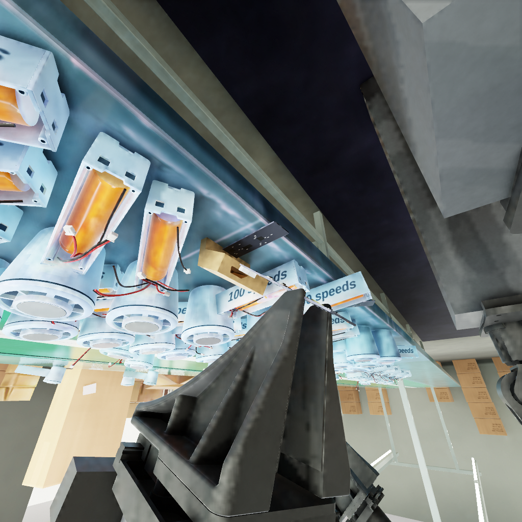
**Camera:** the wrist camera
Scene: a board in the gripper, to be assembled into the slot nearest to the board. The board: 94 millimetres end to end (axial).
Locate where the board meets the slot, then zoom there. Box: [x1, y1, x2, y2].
[220, 230, 330, 340]
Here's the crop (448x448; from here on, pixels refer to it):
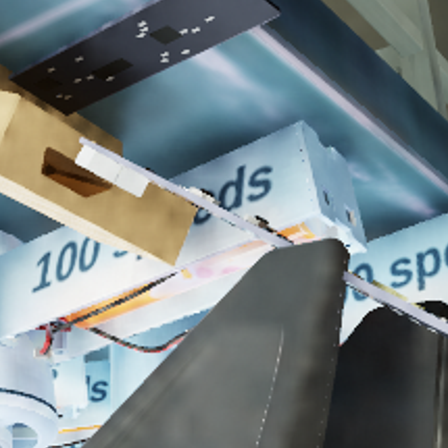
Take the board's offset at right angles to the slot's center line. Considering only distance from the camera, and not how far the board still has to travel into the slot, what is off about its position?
It is too close to the camera
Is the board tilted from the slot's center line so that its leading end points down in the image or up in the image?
up
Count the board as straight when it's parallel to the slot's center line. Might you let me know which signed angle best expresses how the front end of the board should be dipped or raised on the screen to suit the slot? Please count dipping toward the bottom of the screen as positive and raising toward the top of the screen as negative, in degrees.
+7°
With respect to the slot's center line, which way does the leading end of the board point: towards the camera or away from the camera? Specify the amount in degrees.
away, 17 degrees
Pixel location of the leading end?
(114, 169)
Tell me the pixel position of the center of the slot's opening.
(76, 177)
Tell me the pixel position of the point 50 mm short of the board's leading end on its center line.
(266, 251)
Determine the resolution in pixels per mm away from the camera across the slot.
3.7
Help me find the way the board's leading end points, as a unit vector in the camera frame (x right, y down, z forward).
[-0.49, -0.20, 0.85]
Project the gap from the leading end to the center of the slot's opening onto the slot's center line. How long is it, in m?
0.011 m
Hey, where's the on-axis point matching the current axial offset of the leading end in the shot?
(116, 188)
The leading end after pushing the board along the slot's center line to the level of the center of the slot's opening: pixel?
(73, 158)
